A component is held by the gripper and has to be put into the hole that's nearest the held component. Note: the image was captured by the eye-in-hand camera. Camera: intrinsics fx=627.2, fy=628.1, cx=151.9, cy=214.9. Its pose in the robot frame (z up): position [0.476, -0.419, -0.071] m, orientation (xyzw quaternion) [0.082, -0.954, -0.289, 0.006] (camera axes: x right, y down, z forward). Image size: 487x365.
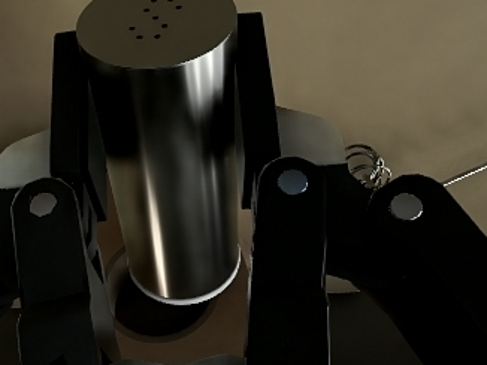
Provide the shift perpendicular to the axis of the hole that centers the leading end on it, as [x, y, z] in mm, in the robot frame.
[8.8, 2.7, 0.4]

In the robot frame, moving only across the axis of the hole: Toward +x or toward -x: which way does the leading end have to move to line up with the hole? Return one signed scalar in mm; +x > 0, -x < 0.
8.8

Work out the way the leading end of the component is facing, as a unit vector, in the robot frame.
[-0.25, 0.92, -0.29]

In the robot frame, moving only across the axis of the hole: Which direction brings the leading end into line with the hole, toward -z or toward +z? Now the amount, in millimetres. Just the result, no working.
0.4 mm +z

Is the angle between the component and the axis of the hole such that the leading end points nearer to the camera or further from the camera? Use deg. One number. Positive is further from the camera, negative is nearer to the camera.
-6

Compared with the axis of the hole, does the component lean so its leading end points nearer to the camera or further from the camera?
nearer

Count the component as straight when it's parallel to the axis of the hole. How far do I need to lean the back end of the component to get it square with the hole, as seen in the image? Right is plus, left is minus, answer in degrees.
-2°

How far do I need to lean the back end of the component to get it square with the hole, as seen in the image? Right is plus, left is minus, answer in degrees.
-2°
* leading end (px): (183, 257)
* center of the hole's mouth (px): (158, 285)
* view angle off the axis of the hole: 28°
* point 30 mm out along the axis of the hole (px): (146, 236)
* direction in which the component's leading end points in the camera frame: [0.11, 0.64, 0.76]
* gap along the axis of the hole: 16.2 mm
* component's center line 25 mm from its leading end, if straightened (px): (175, 210)
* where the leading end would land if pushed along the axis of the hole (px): (187, 282)
